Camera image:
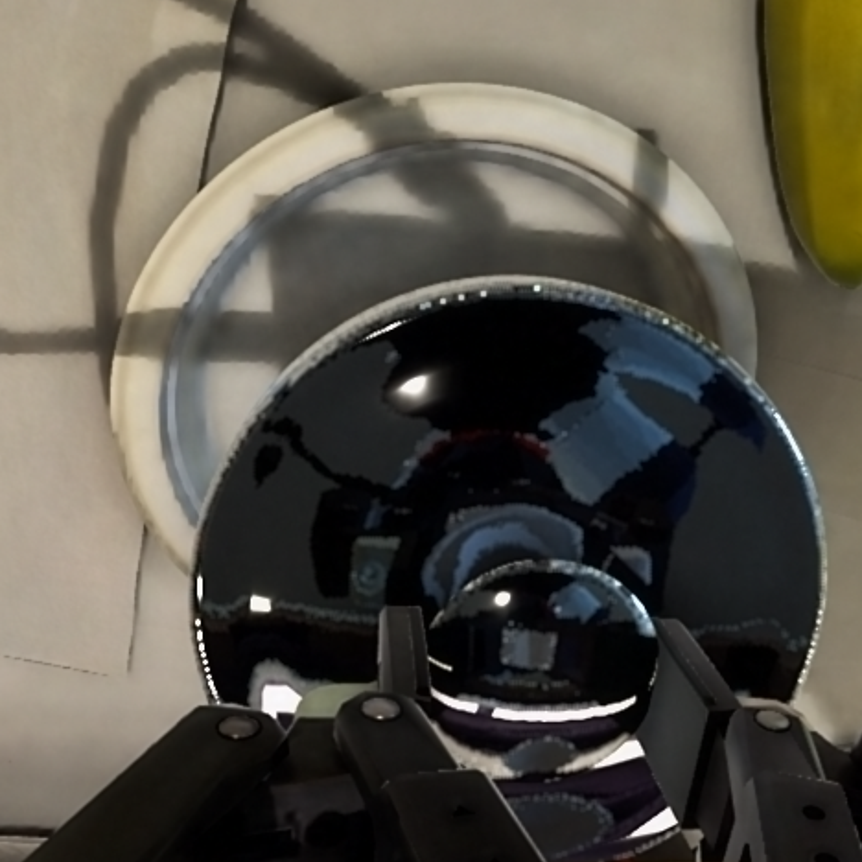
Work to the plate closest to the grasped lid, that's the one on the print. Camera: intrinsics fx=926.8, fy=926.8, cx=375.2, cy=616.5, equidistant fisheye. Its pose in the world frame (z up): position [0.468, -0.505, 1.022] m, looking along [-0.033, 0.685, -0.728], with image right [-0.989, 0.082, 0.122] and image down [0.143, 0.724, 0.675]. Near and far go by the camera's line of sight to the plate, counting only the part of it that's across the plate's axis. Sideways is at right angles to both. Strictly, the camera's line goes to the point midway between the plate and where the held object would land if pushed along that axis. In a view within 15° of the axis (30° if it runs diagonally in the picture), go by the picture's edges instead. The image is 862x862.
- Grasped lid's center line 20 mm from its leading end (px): (522, 627)
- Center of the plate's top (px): (455, 421)
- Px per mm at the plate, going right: 4.4
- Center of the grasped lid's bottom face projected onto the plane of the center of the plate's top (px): (476, 495)
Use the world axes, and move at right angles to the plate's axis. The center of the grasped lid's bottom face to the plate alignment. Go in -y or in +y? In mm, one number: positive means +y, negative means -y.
-21.4
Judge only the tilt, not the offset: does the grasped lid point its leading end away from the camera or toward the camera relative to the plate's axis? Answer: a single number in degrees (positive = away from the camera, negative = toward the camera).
21.4
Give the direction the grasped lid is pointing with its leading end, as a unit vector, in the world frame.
[-0.09, 0.35, -0.93]
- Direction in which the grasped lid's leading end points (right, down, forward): [0.01, -0.39, 0.92]
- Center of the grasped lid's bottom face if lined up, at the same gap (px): (489, 511)
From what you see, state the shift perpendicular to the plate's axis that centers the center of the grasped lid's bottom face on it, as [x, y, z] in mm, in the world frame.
[4.4, -21.4, 0.0]
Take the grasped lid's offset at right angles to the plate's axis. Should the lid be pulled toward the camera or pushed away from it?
pulled
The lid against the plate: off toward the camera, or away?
away
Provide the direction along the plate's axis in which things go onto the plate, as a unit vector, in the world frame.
[0.00, 0.00, -1.00]
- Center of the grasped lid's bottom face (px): (509, 590)
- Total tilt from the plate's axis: 21.4 deg
